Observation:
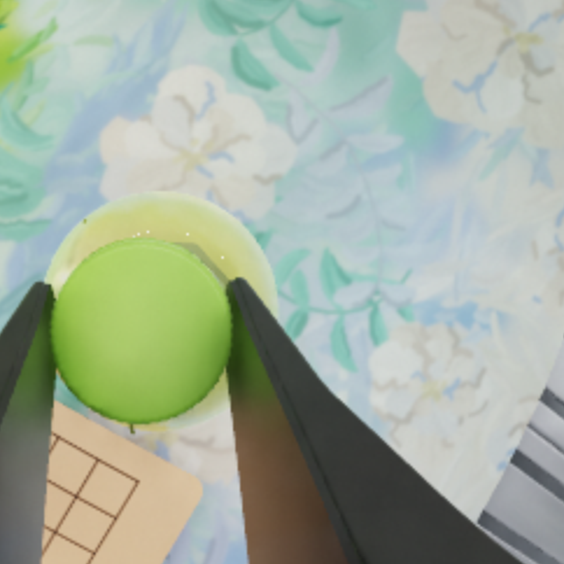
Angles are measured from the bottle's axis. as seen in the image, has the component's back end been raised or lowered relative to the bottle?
it's been lowered.
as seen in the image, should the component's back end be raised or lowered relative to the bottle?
it should be raised.
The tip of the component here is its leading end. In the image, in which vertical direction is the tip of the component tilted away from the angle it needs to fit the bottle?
Up
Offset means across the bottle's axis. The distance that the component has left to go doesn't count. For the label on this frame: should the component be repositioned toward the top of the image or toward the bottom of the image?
Top
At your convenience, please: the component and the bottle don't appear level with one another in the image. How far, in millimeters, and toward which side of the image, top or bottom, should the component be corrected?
Toward the top, 3.7 mm
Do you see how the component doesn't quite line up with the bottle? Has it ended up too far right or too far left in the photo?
It's ended up too far left.
